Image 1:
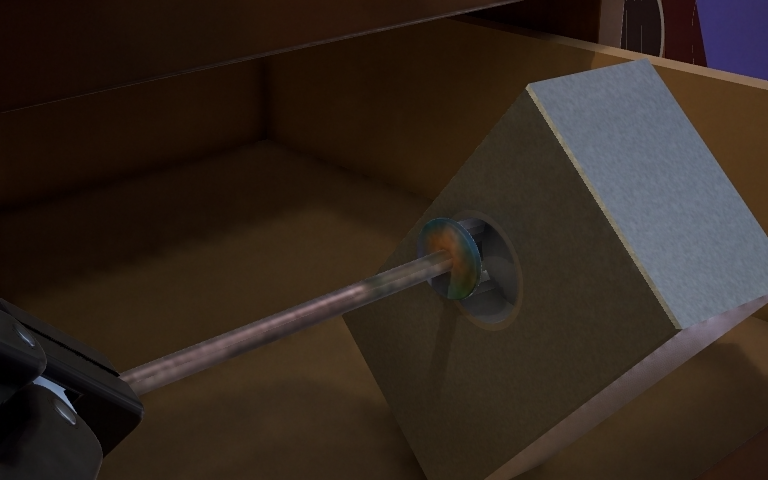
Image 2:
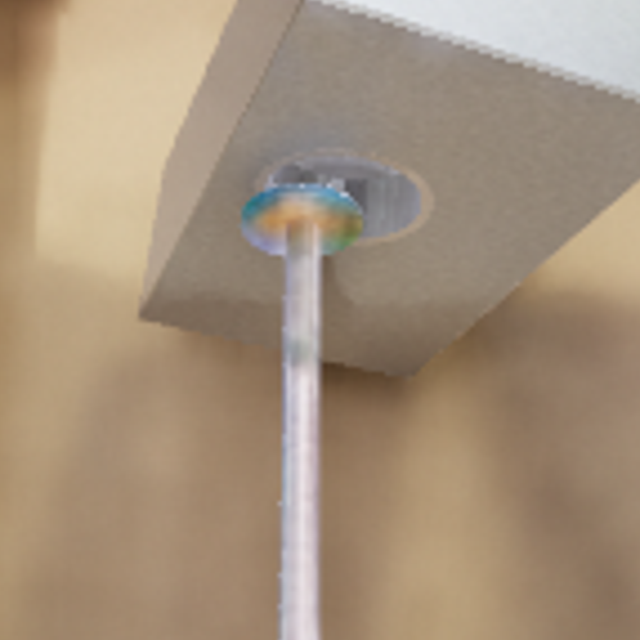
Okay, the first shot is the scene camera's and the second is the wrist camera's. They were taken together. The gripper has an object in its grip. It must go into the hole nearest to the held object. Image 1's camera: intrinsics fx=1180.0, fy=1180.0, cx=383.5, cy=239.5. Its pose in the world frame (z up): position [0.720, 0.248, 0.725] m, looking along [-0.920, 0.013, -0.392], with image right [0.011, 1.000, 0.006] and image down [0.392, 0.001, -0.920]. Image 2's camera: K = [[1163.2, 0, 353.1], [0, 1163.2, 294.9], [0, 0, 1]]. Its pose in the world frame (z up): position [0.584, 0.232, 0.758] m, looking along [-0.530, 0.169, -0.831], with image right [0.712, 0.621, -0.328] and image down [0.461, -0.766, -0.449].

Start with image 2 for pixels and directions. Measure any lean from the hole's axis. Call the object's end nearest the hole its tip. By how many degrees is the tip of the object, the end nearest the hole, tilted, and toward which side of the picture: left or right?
5° to the left

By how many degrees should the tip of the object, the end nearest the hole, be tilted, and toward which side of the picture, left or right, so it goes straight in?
5° to the right

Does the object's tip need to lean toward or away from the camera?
It needs to lean toward the camera.

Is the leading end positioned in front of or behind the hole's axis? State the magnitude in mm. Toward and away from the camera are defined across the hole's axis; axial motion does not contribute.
Behind, 0.5 mm

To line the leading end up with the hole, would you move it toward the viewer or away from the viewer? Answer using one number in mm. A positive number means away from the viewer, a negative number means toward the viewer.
-0.5

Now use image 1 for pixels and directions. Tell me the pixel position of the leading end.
(451, 257)

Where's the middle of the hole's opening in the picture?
(480, 270)

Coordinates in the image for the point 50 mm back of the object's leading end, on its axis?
(273, 328)

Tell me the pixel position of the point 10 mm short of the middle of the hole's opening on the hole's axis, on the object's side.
(445, 282)

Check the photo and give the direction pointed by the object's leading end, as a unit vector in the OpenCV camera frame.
[0.74, -0.27, 0.62]

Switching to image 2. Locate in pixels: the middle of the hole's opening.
(343, 199)

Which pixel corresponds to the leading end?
(302, 216)

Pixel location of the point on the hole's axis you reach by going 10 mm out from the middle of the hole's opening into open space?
(338, 256)

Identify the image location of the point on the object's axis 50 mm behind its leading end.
(299, 536)

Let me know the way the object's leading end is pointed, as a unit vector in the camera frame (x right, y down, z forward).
[-0.01, -0.88, 0.47]

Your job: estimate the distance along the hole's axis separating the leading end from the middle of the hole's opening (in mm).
3.5 mm

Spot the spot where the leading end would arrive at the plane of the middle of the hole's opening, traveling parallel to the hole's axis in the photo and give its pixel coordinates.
(304, 197)

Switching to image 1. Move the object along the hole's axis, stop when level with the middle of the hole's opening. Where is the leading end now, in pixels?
(463, 254)

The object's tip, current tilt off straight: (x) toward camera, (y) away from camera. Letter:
y

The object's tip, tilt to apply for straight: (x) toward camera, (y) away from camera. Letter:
x
